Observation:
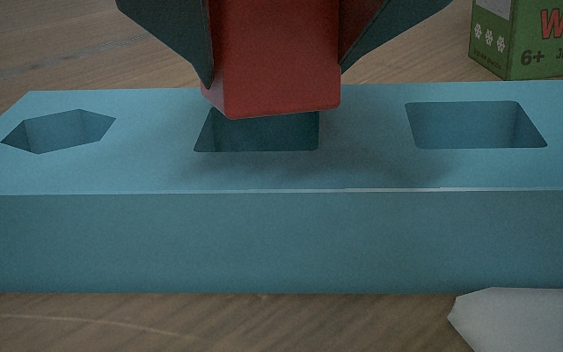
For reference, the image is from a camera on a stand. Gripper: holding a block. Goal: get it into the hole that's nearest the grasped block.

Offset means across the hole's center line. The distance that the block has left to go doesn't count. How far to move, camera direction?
6.1 mm toward the camera.
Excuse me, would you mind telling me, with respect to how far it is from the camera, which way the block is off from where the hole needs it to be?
Too far from the camera
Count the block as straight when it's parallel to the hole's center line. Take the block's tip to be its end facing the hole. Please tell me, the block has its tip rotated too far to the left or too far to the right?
Too far to the left.
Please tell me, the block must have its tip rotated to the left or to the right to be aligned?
To the right.
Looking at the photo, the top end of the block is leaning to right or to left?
right
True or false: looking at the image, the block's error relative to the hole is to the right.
True
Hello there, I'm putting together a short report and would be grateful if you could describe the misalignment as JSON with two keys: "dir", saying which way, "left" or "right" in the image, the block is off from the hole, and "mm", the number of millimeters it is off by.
{"dir": "right", "mm": 3.2}
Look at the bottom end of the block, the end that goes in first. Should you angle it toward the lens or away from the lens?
away
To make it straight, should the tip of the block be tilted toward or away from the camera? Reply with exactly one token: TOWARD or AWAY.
AWAY
